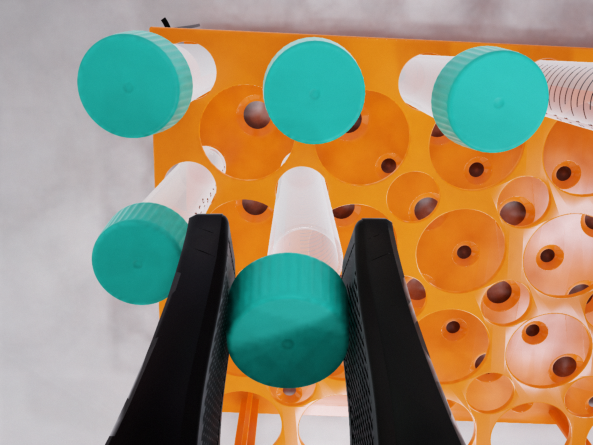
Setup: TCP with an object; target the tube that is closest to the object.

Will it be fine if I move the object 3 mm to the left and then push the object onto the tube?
No. That move goes the wrong way. Swing the object's tail end 11° nearer to the camera, pivoting on its leading end. Move the object 3 mm to the right. Then guide it straight on.
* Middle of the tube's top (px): [305, 260]
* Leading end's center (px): [288, 302]
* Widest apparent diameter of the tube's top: 76 px
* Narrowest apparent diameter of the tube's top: 70 px
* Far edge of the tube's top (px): [305, 295]
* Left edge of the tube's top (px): [266, 261]
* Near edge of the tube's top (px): [305, 224]
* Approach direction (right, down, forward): [0.00, -0.31, 0.95]
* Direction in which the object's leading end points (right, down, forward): [0.00, -0.48, 0.88]
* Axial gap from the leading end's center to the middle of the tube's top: 21 mm
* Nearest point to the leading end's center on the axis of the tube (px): [307, 304]
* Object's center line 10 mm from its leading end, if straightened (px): [287, 330]
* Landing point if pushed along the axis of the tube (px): [289, 258]
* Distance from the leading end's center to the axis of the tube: 3 mm
